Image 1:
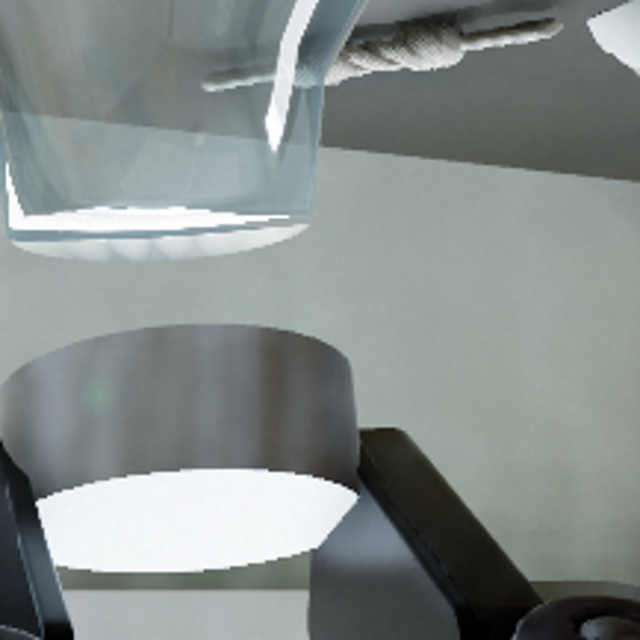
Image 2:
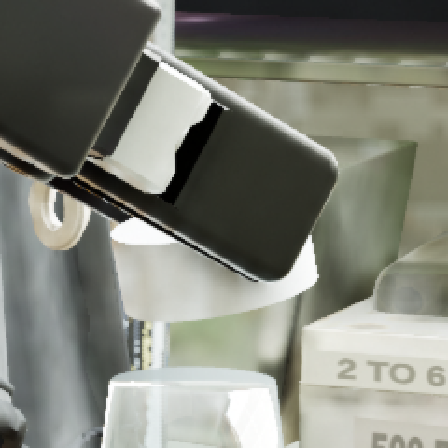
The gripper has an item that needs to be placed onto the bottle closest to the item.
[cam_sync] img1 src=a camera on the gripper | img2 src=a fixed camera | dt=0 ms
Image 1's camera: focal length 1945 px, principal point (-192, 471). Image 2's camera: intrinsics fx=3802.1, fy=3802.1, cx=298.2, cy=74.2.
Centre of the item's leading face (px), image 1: (172, 390)
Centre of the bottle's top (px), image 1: (158, 228)
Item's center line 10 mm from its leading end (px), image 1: (180, 502)
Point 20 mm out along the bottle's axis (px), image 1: (167, 467)
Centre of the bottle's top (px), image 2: (193, 381)
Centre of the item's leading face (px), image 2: (221, 293)
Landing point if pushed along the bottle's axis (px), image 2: (220, 377)
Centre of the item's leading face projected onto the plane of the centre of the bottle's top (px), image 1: (166, 242)
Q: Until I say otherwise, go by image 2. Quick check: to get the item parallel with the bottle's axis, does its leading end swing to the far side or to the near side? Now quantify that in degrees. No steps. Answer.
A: Near side, 4.3 degrees
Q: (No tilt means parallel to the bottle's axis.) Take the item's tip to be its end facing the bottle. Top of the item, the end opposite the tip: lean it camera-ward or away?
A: Away
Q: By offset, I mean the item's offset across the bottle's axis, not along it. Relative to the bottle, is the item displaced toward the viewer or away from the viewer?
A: Away from the viewer
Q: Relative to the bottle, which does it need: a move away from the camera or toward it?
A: toward
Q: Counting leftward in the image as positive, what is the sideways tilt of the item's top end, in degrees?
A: 10.7°
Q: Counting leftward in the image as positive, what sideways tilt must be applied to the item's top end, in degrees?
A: -10.7°
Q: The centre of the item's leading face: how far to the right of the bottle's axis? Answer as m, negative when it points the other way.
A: 0.0042
